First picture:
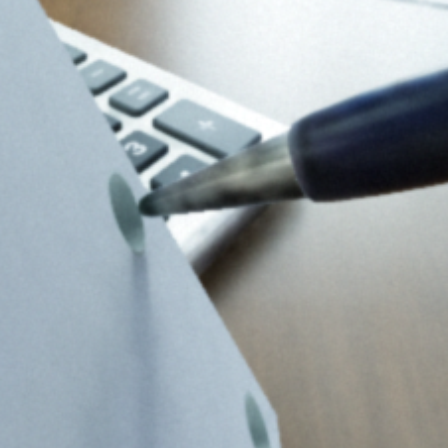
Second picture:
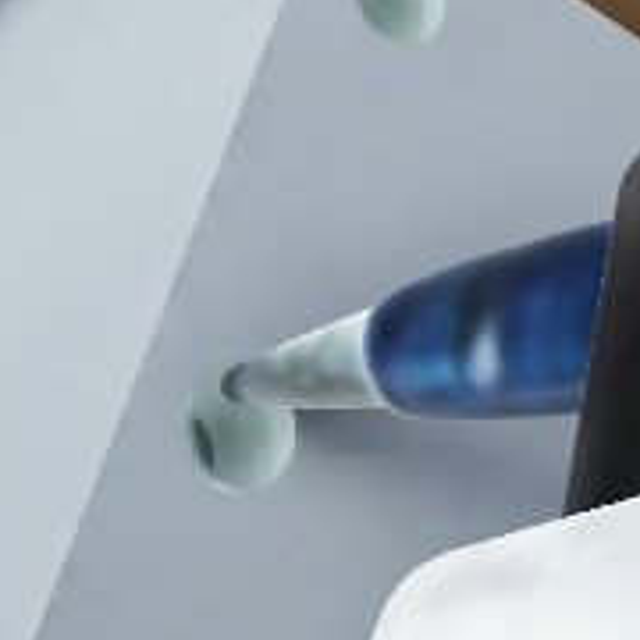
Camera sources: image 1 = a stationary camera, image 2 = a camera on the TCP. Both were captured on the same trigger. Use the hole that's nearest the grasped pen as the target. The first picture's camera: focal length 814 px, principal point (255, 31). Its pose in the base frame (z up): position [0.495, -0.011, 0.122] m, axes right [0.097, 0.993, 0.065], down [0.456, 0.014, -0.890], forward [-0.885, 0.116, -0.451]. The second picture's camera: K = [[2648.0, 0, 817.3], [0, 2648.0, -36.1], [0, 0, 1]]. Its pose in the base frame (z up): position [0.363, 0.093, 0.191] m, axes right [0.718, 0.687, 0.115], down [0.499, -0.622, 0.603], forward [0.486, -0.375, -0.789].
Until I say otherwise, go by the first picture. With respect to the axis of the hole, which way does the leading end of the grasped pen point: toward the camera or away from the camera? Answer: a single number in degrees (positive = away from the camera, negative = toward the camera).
8
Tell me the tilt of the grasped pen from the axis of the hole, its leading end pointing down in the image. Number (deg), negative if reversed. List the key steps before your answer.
Leading end at (139, 208)
20 mm back along its center line: (331, 154)
If it were straight, that would be at (329, 136)
The difference has a component of 17.2 px down in the image
At about 10.73 px/mm, that's 17.2 / 10.73 = 1.6 mm
Its tail end leans asin(1.6 / 20) = 5° that way, so its leading end points up in the image
Answer: -5
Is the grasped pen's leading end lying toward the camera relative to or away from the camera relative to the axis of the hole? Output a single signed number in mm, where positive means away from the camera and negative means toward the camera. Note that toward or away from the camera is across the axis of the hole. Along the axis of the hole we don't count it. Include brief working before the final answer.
The first picture: leading end at (139, 208), hole at (127, 211)
The second picture: leading end at (225, 387), hole at (242, 428)
Let g be the gap along the axis, d the offset away from the first picture's camera, and s the offset downward in the first picture
s ≈ 0.1 mm
In the first picture it looks 1.2 mm out along the axis: 0.95 g + 0.3 d = 1.2
In the second picture it looks -2.8 mm across the axis (down is positive): -0.98 d - 0.21 s = -2.8
Solving: g = 0.4 mm, d = 2.8 mm
Answer: 2.8
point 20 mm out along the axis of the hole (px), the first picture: (323, 137)
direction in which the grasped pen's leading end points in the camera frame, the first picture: [-0.92, 0.30, 0.24]
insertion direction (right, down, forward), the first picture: [-0.93, 0.36, 0.09]
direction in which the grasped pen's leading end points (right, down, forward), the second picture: [-0.78, 0.21, 0.60]
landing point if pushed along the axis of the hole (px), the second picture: (222, 388)
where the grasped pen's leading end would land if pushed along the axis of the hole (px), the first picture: (136, 209)
